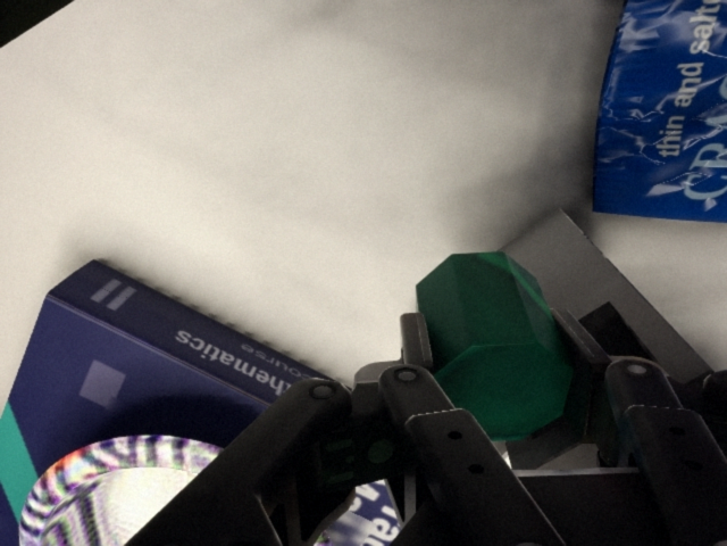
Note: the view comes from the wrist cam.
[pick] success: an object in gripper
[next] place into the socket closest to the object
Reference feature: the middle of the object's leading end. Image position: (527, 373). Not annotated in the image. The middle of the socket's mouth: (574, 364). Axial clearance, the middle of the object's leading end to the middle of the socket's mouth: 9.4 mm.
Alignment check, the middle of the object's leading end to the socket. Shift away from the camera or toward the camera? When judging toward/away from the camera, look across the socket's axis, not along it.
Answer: Away

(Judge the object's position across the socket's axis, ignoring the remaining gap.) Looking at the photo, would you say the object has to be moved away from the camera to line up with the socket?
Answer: Yes

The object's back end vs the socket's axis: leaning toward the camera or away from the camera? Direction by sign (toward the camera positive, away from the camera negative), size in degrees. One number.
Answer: 11

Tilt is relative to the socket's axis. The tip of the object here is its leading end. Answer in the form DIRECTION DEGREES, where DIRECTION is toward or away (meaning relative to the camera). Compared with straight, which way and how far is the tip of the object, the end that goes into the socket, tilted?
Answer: away 11

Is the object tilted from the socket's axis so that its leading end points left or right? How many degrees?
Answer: Right, 12°

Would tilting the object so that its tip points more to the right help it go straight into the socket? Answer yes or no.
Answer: no

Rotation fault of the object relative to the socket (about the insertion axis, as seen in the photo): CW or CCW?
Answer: CW

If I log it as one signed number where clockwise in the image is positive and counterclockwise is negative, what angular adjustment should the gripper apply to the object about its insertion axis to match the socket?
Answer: -7°

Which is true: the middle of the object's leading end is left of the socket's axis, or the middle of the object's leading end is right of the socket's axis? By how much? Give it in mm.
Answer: Left, 13 mm

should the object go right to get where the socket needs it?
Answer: yes

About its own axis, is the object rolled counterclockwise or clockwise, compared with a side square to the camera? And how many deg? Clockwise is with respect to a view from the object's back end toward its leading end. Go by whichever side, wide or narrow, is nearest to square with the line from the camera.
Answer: Clockwise, 27°
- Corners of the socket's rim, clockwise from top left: (507, 363), (609, 300), (663, 367), (532, 440)
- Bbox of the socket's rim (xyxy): [507, 300, 663, 440]
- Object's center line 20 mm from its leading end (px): (481, 341)
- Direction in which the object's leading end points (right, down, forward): [0.76, 0.53, 0.38]
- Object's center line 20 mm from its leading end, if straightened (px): (489, 326)
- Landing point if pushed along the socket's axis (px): (544, 395)
